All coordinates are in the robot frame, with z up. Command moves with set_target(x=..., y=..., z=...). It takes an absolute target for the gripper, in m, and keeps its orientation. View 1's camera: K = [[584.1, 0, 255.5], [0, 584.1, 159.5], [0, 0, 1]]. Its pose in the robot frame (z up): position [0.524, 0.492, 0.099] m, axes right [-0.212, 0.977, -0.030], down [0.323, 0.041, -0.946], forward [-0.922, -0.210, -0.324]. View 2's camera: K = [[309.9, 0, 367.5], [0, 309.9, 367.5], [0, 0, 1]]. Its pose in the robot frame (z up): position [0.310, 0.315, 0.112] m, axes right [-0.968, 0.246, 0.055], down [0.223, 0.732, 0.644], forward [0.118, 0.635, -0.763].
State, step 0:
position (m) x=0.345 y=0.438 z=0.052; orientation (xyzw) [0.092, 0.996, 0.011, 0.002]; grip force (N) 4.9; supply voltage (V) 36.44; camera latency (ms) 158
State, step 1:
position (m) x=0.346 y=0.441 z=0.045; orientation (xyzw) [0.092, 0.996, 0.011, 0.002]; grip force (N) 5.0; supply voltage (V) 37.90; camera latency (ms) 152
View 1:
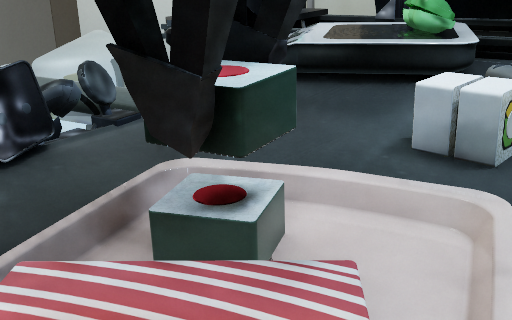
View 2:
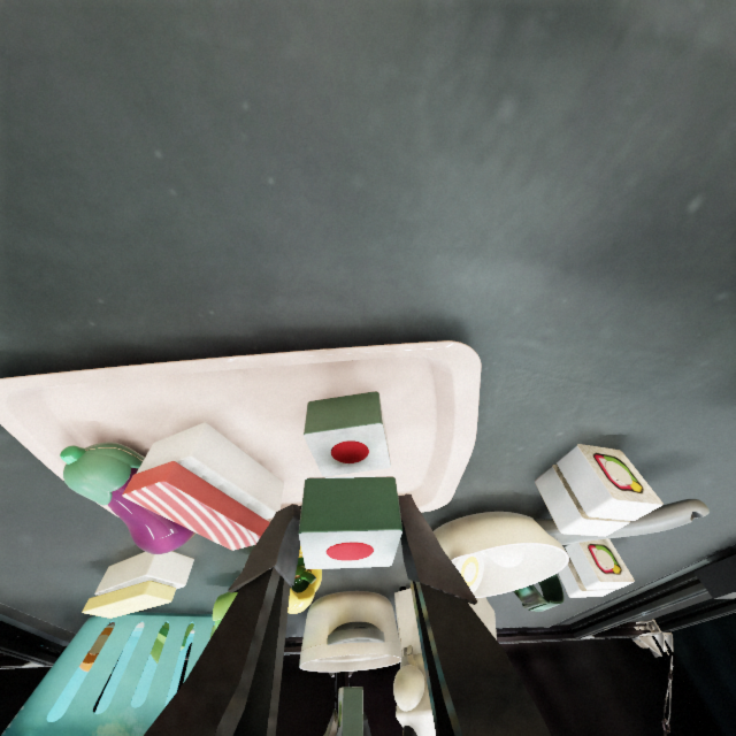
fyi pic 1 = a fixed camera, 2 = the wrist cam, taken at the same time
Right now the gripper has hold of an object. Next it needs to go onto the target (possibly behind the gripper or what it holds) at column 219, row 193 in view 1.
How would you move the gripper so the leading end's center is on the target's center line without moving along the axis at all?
set_target(x=0.345, y=0.438, z=0.045)
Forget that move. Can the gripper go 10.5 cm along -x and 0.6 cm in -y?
set_target(x=0.241, y=0.435, z=0.045)
